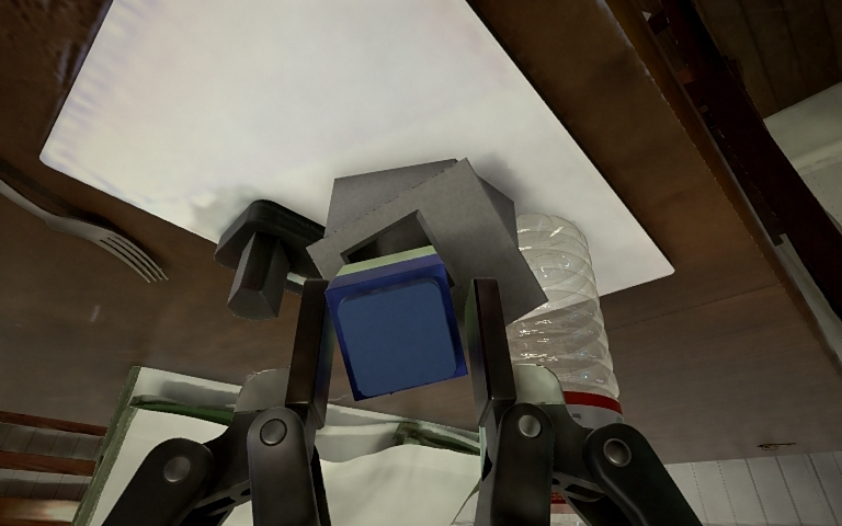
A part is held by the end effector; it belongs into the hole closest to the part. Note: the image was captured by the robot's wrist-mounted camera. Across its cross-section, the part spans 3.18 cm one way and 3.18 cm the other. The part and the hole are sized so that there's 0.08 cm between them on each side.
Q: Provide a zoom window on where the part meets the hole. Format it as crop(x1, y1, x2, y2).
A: crop(250, 120, 560, 430)
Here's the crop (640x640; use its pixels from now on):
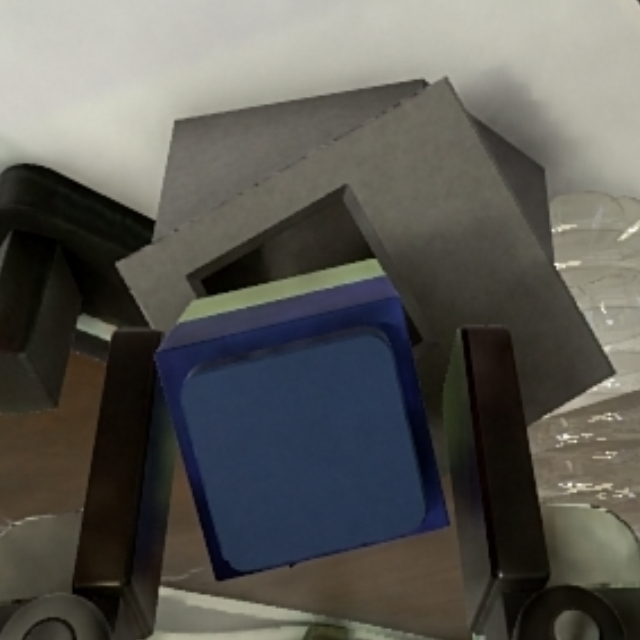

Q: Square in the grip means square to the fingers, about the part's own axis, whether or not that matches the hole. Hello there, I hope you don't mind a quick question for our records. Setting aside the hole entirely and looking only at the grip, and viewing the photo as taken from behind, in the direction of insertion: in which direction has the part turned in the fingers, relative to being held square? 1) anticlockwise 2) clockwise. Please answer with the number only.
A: 1

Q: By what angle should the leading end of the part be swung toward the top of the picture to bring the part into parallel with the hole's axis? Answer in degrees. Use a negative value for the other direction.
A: -11

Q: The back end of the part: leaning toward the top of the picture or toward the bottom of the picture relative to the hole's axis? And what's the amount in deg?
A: 11° down

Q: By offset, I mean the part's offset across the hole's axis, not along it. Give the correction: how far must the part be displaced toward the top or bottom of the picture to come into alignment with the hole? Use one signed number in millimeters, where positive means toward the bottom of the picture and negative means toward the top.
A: -10.0 mm

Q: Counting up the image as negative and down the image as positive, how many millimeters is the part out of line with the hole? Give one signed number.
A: +10.0 mm

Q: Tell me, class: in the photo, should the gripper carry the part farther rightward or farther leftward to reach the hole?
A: It should carry it farther rightward.

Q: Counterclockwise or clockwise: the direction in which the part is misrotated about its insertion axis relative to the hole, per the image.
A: clockwise

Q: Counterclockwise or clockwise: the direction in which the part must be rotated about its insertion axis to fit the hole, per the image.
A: counterclockwise

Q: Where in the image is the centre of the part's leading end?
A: (305,369)

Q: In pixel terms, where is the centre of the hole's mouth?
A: (313,310)

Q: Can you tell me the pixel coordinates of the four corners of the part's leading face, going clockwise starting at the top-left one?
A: (191,300), (376,257), (415,434), (237,477)

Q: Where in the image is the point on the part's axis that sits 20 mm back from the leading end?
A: (305,402)

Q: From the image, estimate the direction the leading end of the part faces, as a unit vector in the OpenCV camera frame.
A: [-0.05, -0.17, 0.98]

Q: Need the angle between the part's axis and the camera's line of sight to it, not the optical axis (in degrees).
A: 14

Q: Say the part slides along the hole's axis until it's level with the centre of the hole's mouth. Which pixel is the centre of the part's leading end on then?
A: (305,366)
